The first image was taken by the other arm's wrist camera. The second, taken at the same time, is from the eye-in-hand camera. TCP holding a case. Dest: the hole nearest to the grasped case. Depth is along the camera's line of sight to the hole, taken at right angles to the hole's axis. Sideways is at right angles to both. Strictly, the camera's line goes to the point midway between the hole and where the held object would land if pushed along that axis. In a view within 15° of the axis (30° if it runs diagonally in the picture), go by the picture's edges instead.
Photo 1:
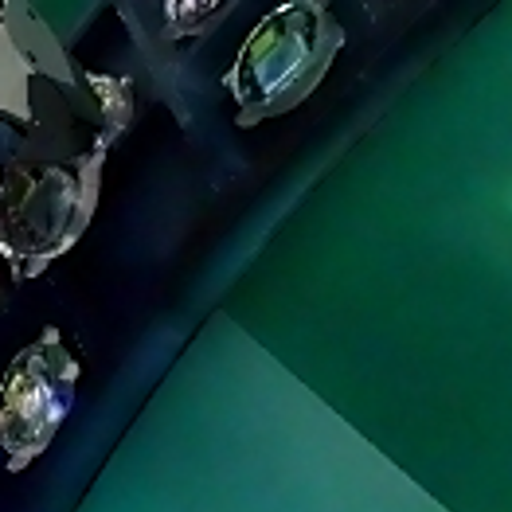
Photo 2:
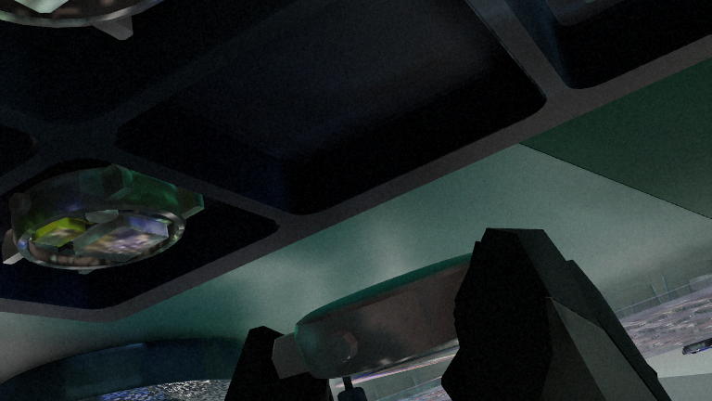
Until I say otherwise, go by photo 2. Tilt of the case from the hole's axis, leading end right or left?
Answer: left

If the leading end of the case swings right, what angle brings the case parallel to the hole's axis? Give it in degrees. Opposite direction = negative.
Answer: +5

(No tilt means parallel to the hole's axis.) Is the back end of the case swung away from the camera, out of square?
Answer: Yes
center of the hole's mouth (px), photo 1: (128, 222)
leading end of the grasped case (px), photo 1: (58, 195)
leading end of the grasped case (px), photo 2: (392, 283)
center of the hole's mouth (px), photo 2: (349, 120)
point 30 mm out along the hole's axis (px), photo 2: (389, 272)
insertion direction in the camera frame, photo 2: [-0.23, -0.90, 0.38]
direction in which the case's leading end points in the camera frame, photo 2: [-0.34, -0.94, 0.06]
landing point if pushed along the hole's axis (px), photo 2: (348, 120)
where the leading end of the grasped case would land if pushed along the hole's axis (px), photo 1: (127, 221)
